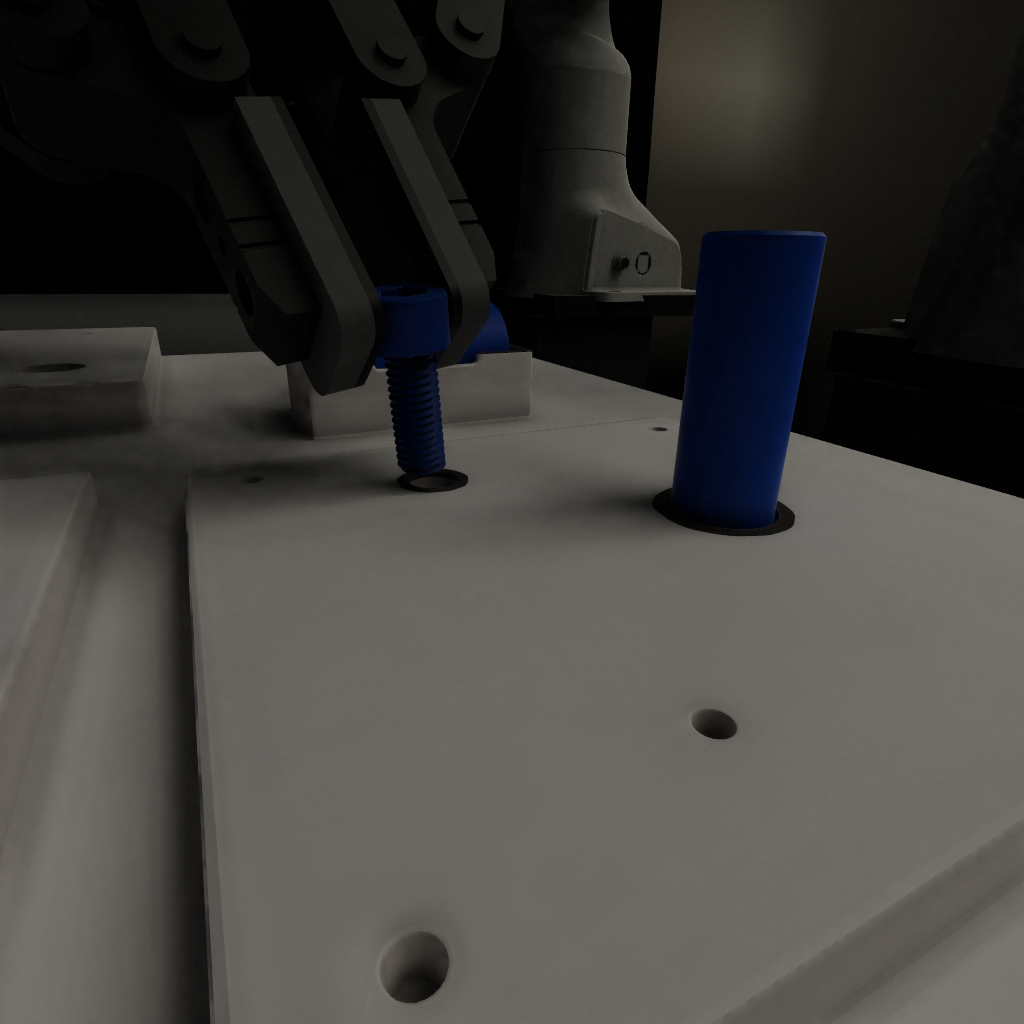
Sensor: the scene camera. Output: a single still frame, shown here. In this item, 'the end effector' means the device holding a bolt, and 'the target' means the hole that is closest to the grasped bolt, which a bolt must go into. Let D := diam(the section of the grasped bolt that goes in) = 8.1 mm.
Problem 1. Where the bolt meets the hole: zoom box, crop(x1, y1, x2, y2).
crop(250, 270, 500, 520)
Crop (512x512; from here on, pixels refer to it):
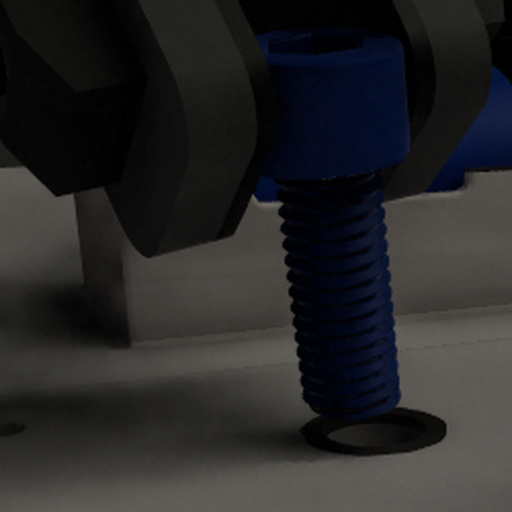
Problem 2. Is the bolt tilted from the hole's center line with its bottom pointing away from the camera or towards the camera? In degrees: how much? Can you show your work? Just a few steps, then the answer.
If it were straight, the bolt would be seen about 72° from end-on
It's seen about 64° from end-on
Its upper end leans 72 - 64 = 8° towards the camera, so its bottom points away from the camera
Answer: 8° away
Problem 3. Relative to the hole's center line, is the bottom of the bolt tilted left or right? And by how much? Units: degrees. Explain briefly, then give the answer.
Bottom at (352, 398)
20 mm back along its center line: (326, 160)
If it were straight, that would be at (342, 151)
The difference has a component of 15.7 px left
At about 13.25 px/mm, that's 15.7 / 13.25 = 1.2 mm
Its upper end leans asin(1.2 / 20) = 3° that way, so its bottom points right
Answer: 3° right
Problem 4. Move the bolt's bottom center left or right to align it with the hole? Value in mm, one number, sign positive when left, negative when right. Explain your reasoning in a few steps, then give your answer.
Bottom at (352, 398), hole at (375, 429)
Gap along the axis ≈ 3.8 mm
Pushed straight in, it lands at (353, 441)
Its miss has a component of 21.7 px left
Scale that way ≈ 11.79 px/mm
Offset = 21.7 / 11.79 = 1.8 mm
Answer: -1.8
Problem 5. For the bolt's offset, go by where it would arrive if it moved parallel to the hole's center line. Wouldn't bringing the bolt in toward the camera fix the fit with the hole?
No
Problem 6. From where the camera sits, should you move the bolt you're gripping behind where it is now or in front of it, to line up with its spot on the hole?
Behind
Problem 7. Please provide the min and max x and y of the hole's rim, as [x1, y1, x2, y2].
[323, 413, 426, 446]
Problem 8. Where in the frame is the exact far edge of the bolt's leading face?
(351, 377)
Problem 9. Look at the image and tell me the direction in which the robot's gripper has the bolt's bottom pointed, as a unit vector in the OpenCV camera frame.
[0.02, 0.86, 0.52]
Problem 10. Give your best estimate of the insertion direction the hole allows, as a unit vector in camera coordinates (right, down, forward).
[-0.02, 0.93, 0.37]
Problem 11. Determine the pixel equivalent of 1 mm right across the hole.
11.6
